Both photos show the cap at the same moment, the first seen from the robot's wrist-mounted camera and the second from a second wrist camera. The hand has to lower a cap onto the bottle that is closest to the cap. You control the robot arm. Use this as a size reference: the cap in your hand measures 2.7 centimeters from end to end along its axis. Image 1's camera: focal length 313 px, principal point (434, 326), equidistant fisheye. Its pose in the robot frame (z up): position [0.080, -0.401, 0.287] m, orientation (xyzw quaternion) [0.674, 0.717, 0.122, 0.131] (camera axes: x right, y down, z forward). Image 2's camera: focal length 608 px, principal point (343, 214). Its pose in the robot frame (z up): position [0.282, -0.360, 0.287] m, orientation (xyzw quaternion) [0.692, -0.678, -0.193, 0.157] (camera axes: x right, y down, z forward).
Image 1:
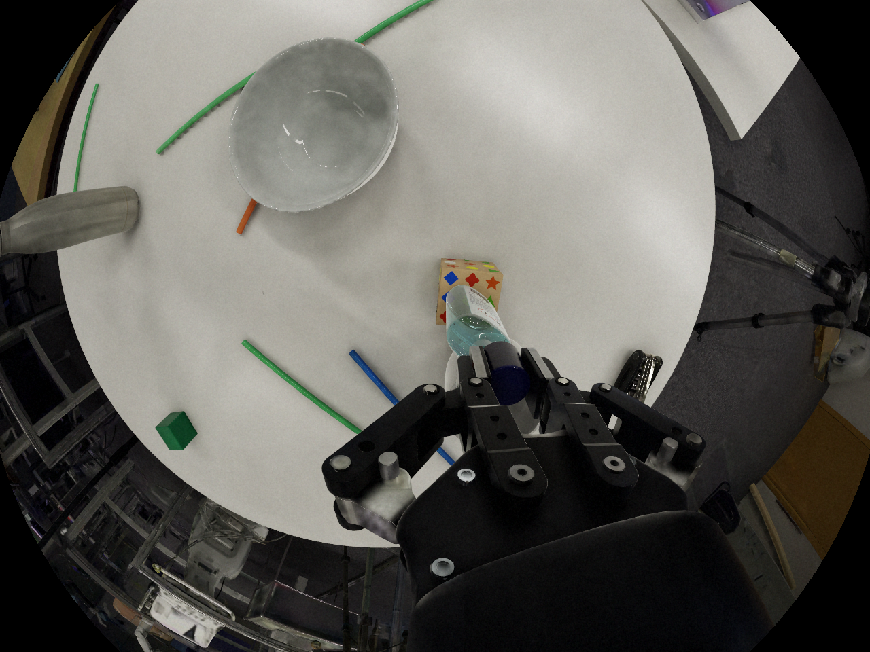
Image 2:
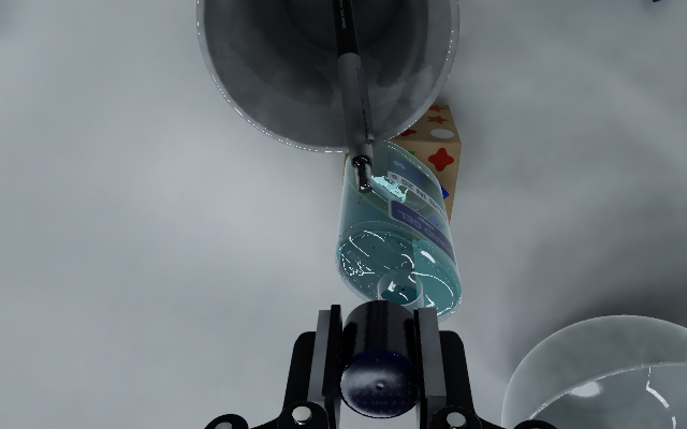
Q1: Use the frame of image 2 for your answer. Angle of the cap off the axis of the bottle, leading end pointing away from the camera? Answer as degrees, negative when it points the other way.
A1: 4
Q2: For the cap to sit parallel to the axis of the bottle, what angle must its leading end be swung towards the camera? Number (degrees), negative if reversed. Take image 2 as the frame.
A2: 4
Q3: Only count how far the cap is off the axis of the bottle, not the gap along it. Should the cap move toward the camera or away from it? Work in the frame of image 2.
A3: toward
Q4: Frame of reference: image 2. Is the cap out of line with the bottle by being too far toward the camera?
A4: No
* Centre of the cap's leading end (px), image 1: (498, 359)
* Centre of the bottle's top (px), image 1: (482, 350)
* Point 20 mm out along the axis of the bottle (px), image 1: (486, 366)
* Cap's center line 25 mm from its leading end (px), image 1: (506, 386)
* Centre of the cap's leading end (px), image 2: (380, 331)
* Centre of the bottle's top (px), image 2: (399, 287)
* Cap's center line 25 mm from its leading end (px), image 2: (380, 383)
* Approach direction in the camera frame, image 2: [0.05, -0.48, 0.88]
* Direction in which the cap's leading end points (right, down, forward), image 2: [0.07, -0.41, 0.91]
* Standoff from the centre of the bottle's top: 19.1 mm
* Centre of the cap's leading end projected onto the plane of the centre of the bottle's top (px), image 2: (380, 295)
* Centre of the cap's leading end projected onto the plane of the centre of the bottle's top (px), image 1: (493, 345)
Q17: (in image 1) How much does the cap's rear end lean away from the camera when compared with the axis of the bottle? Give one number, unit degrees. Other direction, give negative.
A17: 4
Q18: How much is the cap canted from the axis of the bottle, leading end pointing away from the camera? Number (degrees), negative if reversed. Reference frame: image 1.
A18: -4
